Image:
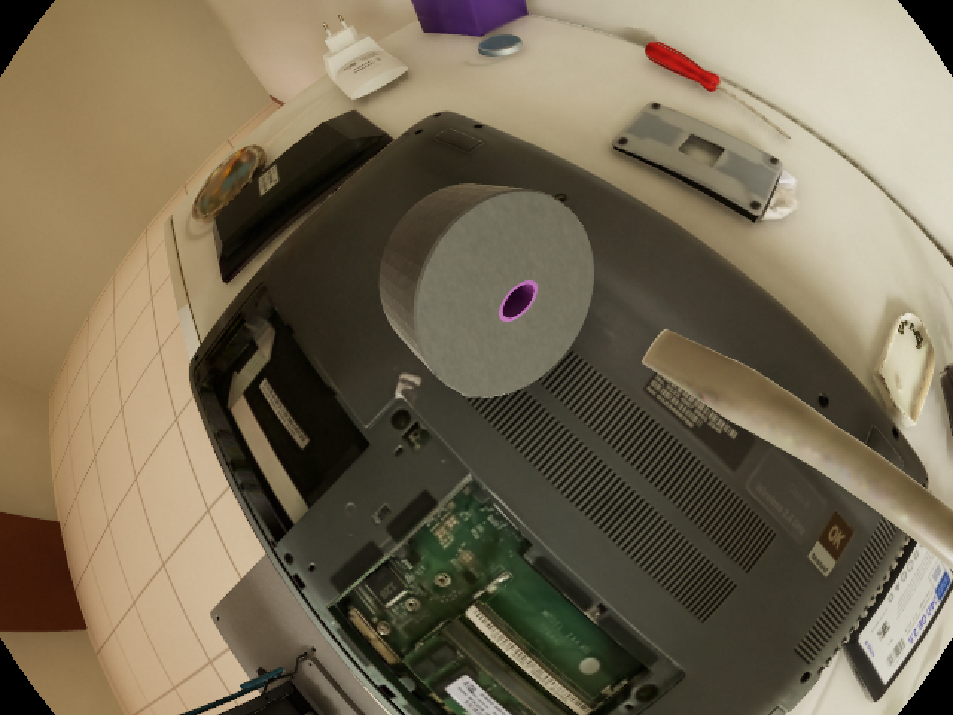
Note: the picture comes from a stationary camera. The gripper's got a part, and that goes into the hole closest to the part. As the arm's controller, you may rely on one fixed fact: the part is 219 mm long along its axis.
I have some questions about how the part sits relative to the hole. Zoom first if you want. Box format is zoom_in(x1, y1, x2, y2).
zoom_in(440, 120, 820, 500)
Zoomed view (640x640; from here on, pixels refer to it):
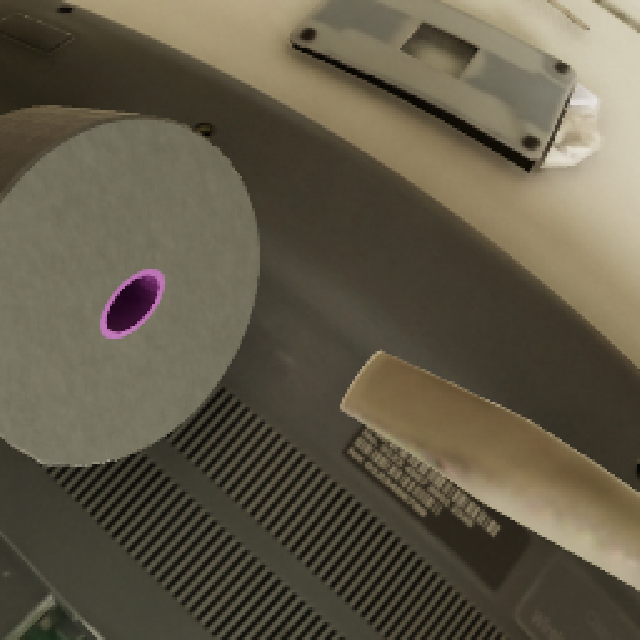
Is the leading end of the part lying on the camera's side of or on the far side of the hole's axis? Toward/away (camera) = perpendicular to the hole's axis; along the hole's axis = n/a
Far side
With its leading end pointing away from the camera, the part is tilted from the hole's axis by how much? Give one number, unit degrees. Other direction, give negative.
-8
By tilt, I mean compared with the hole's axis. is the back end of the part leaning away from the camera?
yes
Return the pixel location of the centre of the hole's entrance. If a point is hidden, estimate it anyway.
(133, 303)
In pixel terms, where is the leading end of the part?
(359, 378)
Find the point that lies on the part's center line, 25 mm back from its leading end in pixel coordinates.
(585, 505)
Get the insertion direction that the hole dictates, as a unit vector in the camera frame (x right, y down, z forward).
[-0.50, -0.42, 0.76]
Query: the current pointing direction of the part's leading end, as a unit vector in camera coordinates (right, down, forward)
[-0.61, -0.43, 0.67]
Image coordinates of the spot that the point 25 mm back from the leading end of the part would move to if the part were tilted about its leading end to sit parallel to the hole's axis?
(584, 506)
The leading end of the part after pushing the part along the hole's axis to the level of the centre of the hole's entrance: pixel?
(153, 278)
